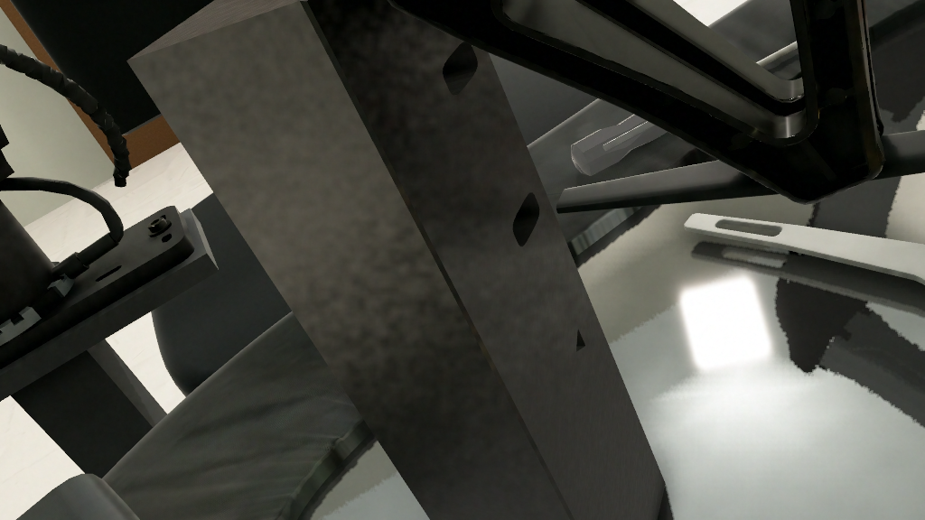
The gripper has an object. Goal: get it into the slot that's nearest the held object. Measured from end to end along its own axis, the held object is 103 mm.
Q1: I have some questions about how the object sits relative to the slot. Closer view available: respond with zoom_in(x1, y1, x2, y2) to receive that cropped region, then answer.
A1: zoom_in(420, 50, 740, 370)
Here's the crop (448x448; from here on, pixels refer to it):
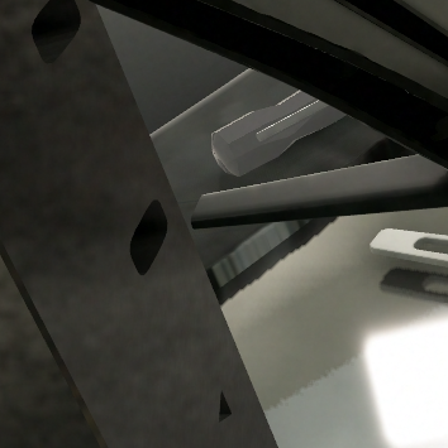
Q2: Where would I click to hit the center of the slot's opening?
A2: x=149, y=236
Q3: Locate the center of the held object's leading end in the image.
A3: x=198, y=211
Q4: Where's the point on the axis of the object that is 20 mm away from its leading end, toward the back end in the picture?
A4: x=339, y=192
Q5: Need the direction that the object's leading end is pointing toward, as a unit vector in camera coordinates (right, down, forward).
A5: [-0.86, 0.09, 0.51]
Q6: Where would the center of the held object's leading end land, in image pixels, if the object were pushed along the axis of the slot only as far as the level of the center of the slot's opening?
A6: x=157, y=217
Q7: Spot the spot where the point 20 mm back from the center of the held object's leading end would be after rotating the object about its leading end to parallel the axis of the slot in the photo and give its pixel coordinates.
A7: x=338, y=192
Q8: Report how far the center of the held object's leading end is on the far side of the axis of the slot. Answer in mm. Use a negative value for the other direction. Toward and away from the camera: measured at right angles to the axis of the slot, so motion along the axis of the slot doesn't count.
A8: 3
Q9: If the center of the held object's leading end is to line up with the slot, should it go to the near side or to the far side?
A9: Near side
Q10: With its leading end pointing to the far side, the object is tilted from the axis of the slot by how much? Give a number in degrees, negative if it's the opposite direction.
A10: -1
